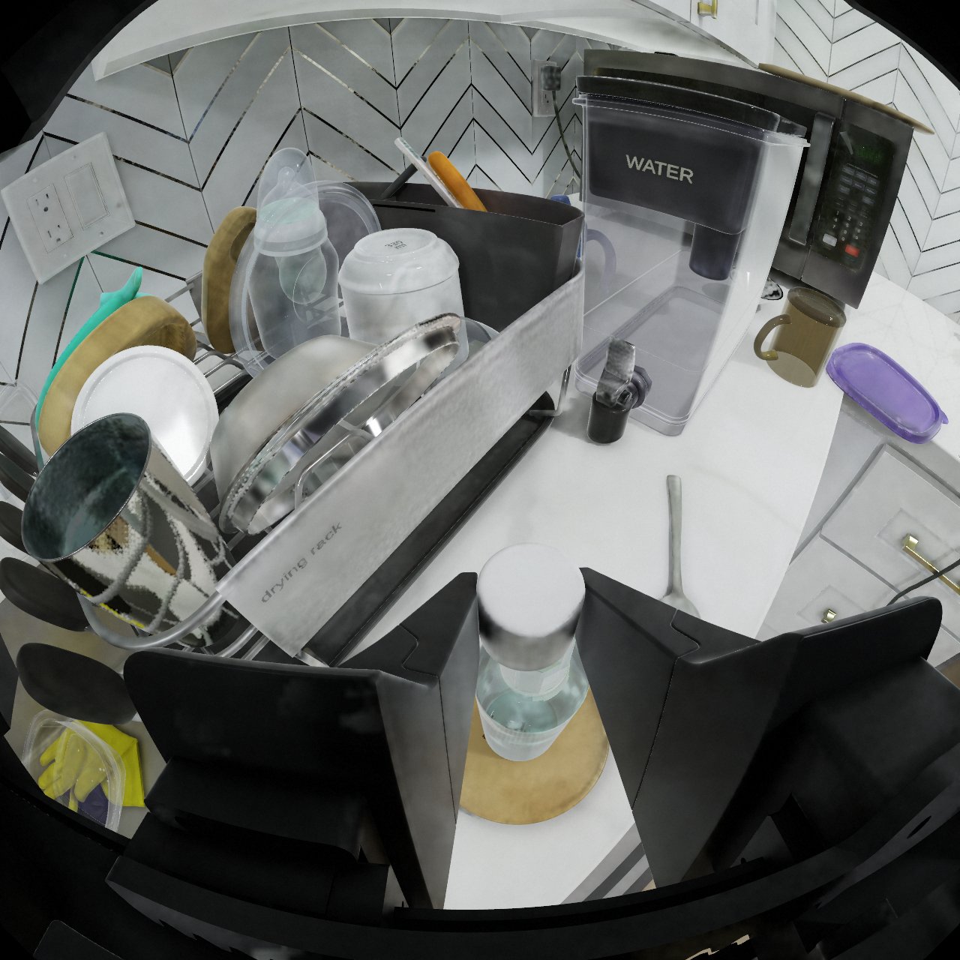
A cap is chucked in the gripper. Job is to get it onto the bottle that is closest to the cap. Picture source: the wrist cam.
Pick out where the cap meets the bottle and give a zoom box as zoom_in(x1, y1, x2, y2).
zoom_in(440, 520, 640, 720)
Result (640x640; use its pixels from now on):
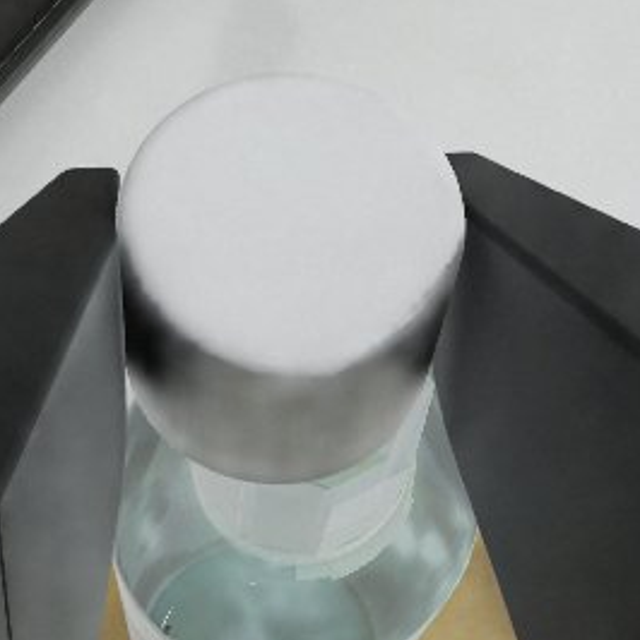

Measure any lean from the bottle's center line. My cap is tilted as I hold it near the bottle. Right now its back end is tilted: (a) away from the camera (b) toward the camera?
a

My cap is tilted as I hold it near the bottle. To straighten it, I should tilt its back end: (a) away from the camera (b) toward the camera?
b

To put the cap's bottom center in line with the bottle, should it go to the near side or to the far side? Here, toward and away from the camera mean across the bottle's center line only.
near side

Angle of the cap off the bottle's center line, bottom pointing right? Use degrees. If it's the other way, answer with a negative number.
1

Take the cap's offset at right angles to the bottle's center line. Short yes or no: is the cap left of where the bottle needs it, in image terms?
Yes

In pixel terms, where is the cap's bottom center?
[277, 345]

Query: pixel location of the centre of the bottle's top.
[319, 396]

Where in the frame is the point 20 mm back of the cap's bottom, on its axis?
[291, 216]

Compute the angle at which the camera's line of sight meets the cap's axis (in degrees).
25°

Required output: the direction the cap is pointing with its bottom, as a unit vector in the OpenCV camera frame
[0.04, 0.69, 0.73]

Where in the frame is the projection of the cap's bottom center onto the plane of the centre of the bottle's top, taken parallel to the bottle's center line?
[274, 361]
